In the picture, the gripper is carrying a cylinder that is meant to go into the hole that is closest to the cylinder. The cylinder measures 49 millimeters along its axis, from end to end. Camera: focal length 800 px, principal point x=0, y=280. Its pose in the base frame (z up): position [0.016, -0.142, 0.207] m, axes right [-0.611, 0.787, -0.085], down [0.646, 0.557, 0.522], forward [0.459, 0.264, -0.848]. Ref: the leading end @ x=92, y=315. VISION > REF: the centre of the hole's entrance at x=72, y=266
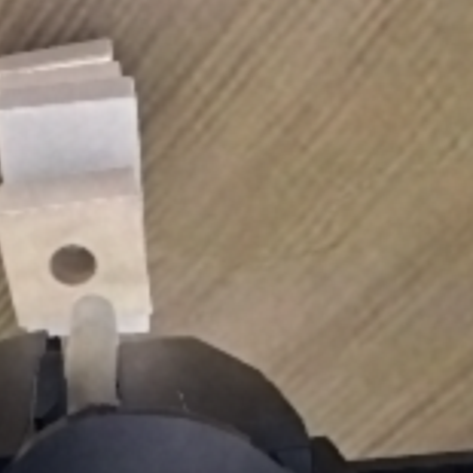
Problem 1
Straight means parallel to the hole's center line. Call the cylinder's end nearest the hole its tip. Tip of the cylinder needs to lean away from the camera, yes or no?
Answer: No
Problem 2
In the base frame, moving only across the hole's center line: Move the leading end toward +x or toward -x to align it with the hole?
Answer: +x
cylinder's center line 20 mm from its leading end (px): x=94, y=353
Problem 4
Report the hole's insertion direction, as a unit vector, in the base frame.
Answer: [0.00, 0.00, -1.00]
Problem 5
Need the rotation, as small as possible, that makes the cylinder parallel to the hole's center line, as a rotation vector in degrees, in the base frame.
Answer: [-10, 12, 0]
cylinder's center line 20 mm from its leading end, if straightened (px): x=94, y=381
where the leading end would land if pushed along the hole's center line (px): x=91, y=266
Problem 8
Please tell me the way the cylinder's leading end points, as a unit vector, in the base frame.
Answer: [0.20, 0.18, -0.96]
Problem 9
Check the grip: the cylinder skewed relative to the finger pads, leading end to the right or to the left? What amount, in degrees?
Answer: 0°
